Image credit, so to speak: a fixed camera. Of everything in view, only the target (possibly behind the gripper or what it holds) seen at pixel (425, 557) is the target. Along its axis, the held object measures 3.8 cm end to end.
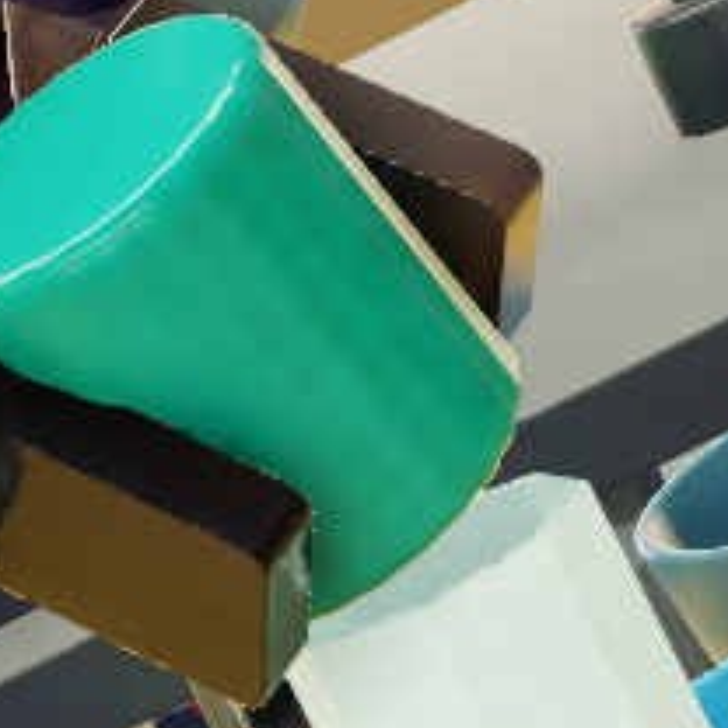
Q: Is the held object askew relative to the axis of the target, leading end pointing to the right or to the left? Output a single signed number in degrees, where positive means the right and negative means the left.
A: 10

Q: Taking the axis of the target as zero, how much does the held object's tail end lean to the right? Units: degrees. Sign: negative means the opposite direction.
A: -10

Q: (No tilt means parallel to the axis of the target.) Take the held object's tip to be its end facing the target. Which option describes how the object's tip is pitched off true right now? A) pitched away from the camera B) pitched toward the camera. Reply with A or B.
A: A

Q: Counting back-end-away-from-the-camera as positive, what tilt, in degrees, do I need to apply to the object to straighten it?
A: 16 degrees

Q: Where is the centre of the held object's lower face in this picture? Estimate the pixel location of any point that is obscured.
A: (352, 490)

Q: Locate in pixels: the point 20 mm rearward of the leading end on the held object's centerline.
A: (211, 316)

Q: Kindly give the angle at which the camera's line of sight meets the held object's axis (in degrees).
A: 62

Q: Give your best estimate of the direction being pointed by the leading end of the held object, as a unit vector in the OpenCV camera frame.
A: [0.54, 0.69, 0.48]

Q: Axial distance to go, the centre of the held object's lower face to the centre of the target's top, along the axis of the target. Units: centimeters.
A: 0.73 cm
